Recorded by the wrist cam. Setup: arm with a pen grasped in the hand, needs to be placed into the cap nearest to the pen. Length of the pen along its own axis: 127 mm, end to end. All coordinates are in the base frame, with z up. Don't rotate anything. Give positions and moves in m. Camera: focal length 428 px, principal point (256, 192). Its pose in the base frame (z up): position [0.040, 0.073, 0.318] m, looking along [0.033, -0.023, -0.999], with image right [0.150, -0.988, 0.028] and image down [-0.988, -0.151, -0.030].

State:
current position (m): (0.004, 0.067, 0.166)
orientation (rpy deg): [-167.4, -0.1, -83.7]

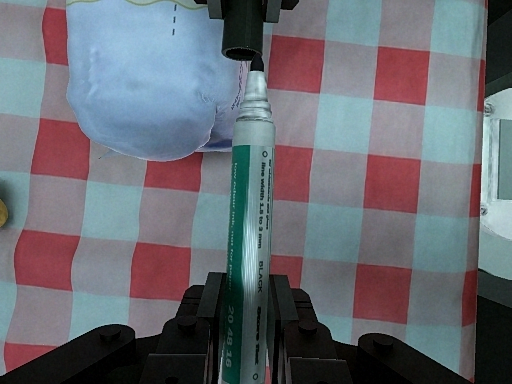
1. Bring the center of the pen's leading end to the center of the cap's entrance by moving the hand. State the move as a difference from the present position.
(0.002, 0.006, -0.009)

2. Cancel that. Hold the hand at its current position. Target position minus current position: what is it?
(0.000, 0.000, 0.000)
